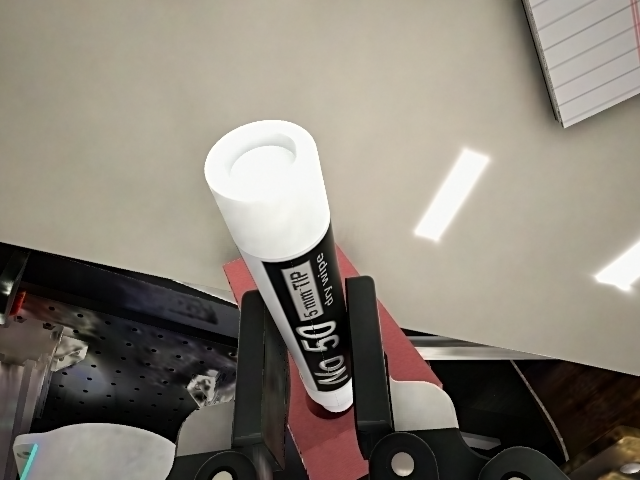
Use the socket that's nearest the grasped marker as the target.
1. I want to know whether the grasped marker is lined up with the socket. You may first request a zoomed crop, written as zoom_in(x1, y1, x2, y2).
zoom_in(190, 200, 470, 480)
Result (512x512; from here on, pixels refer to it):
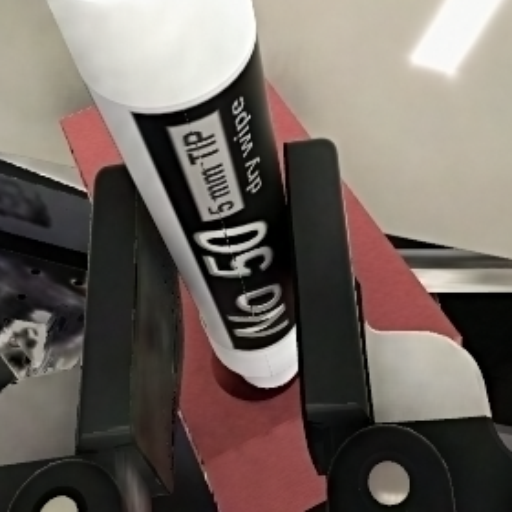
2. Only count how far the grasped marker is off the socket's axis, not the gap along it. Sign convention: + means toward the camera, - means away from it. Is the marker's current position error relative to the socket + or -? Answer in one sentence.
The error is +.
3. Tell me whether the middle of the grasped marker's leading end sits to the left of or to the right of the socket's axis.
right
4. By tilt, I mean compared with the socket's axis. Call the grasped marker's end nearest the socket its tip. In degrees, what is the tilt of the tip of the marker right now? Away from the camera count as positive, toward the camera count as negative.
+11°
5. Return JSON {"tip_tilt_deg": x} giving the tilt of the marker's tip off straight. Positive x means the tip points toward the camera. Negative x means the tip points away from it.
{"tip_tilt_deg": -11}
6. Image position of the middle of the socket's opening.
(257, 357)
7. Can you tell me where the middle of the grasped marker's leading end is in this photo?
(268, 354)
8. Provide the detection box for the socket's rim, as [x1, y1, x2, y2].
[211, 316, 304, 401]
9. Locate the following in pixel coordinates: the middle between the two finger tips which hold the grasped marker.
(224, 194)
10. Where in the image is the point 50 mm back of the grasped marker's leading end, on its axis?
(225, 220)
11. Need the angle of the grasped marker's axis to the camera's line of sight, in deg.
21 deg
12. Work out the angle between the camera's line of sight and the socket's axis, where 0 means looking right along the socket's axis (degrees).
32 deg
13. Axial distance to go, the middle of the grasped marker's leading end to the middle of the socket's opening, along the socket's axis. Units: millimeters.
10.5 mm
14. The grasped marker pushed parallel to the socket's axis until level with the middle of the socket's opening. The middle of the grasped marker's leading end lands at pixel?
(275, 384)
